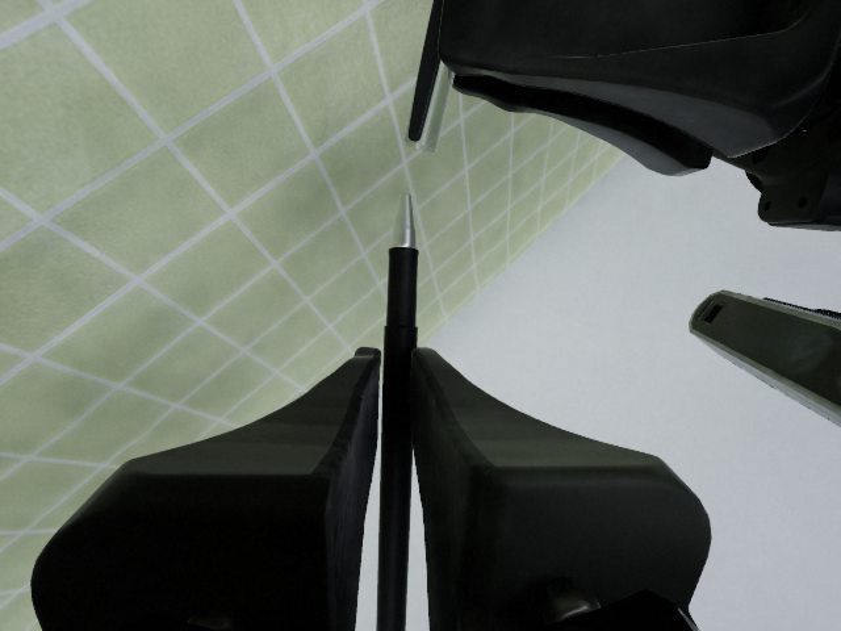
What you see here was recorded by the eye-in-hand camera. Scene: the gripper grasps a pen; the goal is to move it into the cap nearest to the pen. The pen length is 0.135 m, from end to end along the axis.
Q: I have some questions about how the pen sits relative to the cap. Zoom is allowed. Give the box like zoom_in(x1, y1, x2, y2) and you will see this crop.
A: zoom_in(260, 60, 500, 300)
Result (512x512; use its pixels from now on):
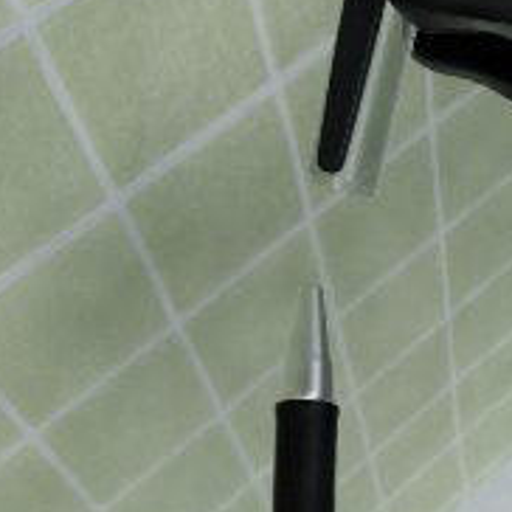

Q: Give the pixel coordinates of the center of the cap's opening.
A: (341, 186)

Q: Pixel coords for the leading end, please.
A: (311, 287)

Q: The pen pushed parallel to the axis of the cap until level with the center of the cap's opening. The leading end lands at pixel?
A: (334, 181)

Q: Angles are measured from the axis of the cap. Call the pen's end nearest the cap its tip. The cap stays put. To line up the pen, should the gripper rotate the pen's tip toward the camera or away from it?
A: Rotate the tip 16.1° toward the camera.

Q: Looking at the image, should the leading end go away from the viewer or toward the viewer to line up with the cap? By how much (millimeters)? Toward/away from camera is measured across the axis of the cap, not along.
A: Can't tell exactly from this view: probably between 4.0 mm toward and 6.0 mm away. I'd look again from closer, or from another side.

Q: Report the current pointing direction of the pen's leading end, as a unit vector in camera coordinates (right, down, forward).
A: [0.03, -1.00, 0.01]

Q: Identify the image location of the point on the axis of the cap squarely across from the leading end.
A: (318, 290)

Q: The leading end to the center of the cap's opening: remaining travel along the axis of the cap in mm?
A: 13.2 mm

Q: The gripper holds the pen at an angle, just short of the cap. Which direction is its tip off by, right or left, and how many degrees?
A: Left, 10.4 degrees

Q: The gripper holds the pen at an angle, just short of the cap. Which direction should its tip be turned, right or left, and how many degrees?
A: Right, 10.4 degrees
